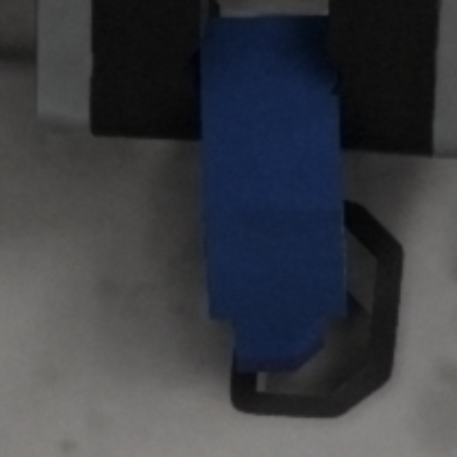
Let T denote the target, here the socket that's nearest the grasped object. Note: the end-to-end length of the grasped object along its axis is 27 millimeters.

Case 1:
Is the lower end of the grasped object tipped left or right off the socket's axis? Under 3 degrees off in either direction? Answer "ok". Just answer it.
ok
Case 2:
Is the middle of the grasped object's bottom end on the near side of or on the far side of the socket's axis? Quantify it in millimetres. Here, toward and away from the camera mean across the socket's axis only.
0.3 mm to the near side
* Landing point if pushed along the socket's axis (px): (279, 310)
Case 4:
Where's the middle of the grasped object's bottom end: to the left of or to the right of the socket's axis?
Left
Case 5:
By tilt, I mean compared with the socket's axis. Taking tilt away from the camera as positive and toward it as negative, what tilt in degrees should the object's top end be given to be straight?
-4°
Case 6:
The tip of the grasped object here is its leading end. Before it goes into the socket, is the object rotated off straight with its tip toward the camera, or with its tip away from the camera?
It's rotated with its tip toward the camera.
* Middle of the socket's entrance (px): (318, 306)
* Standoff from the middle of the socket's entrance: 3.4 mm
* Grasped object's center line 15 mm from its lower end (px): (274, 193)
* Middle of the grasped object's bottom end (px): (278, 290)
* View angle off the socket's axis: 31 degrees
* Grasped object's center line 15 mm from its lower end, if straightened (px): (275, 202)
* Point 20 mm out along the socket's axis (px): (314, 189)
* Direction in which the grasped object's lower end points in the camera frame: [0.01, 0.59, 0.81]
